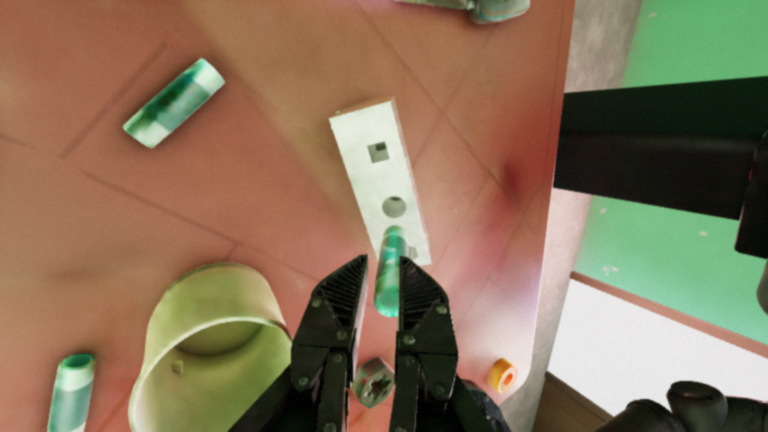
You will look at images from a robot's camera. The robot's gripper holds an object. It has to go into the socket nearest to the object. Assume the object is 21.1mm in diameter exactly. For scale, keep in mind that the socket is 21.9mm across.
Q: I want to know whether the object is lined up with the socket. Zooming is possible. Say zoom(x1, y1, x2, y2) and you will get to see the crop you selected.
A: zoom(310, 170, 480, 340)
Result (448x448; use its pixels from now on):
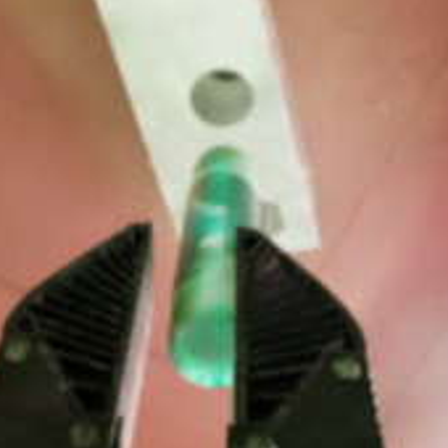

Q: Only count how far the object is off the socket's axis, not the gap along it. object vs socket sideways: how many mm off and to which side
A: 3.5 mm, right

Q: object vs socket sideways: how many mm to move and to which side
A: 3.5 mm, left

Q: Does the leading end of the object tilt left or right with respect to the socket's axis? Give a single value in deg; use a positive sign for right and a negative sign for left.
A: -0.8

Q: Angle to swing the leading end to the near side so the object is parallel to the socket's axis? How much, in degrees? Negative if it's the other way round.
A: 7.6

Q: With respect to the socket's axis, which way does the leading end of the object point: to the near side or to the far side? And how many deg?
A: Far side, 7.6 degrees

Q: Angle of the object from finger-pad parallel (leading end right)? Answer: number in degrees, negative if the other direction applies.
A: 0.1

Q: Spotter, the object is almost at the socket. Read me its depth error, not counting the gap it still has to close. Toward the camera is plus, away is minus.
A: -12.6 mm

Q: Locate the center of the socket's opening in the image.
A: (221, 98)

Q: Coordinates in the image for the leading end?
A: (224, 173)

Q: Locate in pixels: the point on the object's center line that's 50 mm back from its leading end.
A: (220, 250)

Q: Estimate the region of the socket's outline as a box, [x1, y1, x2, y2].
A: [189, 69, 253, 126]

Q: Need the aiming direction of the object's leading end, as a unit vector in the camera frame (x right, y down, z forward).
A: [0.06, -0.33, 0.94]

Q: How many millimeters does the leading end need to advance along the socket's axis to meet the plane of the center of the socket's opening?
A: 28.4 mm

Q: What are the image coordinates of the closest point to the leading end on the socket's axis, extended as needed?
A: (216, 137)

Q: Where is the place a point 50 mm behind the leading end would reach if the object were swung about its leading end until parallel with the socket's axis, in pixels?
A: (215, 271)

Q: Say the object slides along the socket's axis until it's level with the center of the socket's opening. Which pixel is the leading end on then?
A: (228, 131)

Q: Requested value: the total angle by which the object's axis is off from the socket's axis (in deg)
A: 7.7 degrees
